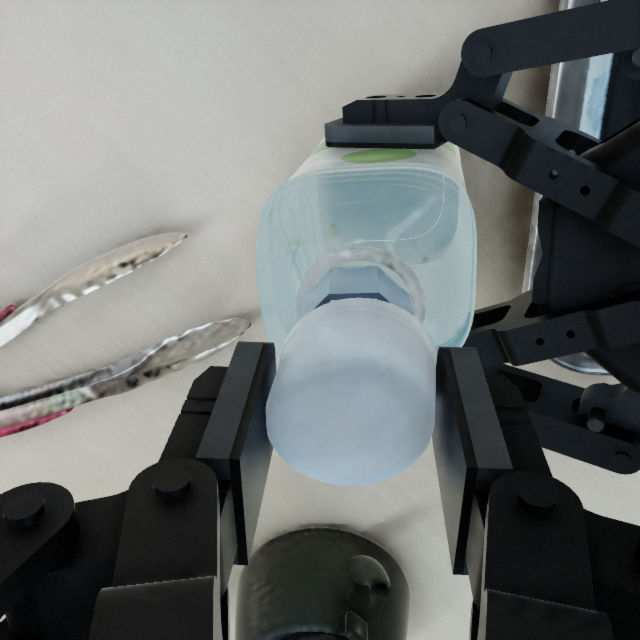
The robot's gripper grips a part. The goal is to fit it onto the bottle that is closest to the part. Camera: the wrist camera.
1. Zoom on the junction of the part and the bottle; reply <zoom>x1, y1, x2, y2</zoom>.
<zoom>220, 230, 480, 490</zoom>
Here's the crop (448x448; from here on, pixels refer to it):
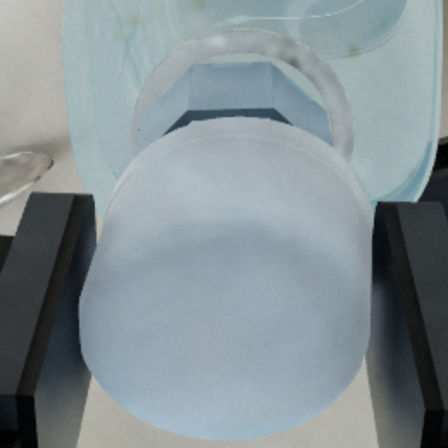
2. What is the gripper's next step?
Tilt the part's rear end 8° towards the camera, pivoting on its leading end. Then slide it straight on.
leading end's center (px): (239, 229)
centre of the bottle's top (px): (234, 202)
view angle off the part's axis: 36°
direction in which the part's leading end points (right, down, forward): [0.06, -0.54, 0.84]
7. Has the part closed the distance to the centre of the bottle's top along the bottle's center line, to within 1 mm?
no
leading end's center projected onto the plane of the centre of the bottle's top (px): (239, 200)
